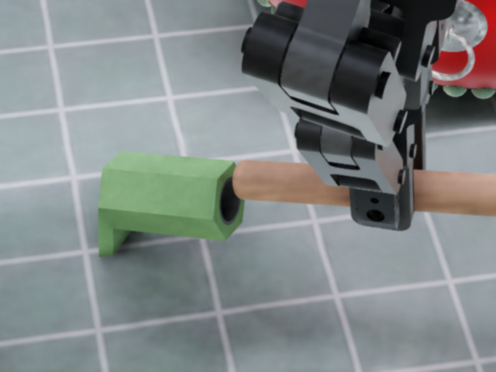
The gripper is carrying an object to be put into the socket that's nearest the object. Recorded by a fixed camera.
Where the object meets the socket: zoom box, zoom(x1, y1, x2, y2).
zoom(130, 100, 310, 280)
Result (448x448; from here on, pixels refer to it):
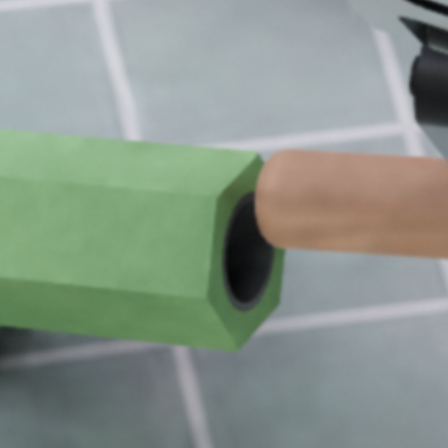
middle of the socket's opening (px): (249, 251)
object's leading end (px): (266, 197)
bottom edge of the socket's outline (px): (244, 303)
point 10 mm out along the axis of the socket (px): (307, 257)
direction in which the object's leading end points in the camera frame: [-0.94, -0.06, 0.33]
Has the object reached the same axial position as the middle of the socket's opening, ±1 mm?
no
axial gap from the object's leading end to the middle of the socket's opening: 5 mm
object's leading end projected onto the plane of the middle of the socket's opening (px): (238, 194)
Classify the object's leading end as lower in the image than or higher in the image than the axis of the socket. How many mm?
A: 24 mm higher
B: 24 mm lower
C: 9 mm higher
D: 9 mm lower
C
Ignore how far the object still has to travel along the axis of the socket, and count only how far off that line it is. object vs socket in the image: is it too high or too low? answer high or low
high
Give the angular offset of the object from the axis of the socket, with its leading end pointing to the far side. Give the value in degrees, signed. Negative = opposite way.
-5.2
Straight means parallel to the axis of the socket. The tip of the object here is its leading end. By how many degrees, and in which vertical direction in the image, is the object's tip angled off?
1.6° down
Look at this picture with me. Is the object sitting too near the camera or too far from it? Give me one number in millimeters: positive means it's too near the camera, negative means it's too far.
+6 mm
